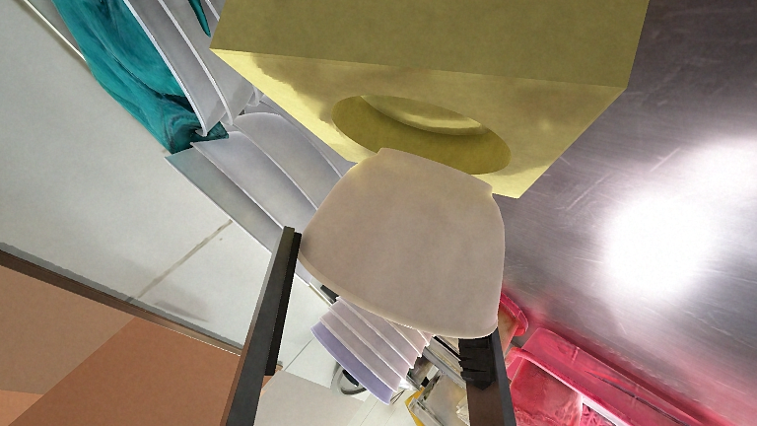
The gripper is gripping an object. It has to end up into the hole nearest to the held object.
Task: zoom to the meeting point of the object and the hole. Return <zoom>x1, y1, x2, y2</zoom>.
<zoom>230, 0, 640, 410</zoom>
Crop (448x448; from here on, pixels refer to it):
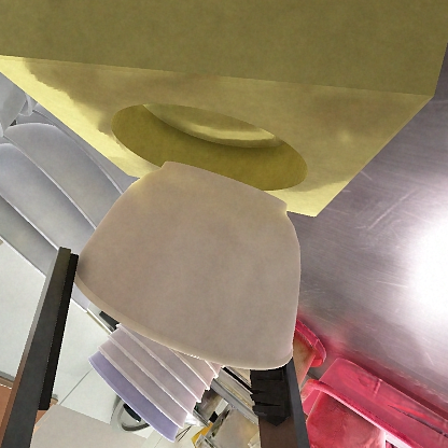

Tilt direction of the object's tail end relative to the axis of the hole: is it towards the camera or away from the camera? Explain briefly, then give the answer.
If it were straight, the object would be seen about 75° from end-on
It's seen about 85° from end-on
Its tail end leans 85 - 75 = 10° away from the camera, so its leading end points towards the camera
Answer: away

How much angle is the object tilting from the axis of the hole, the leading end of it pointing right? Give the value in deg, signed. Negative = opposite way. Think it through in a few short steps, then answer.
Leading end at (224, 184)
50 mm back along its center line: (180, 297)
If it were straight, that would be at (188, 306)
The difference has a component of 9.7 px left
At about 2.5 px/mm, that's 9.7 / 2.5 = 3.9 mm
Its tail end leans asin(3.9 / 50) = 4° that way, so its leading end points right
Answer: +4

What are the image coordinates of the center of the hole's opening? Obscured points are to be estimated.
(204, 157)

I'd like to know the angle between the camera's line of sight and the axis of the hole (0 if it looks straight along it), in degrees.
71

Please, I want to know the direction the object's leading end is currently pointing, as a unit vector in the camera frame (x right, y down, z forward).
[0.34, -0.93, -0.12]

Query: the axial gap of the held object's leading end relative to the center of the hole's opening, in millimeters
9.6

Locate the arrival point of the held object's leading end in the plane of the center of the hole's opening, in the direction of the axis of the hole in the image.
(230, 161)

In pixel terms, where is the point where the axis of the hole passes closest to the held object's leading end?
(197, 179)
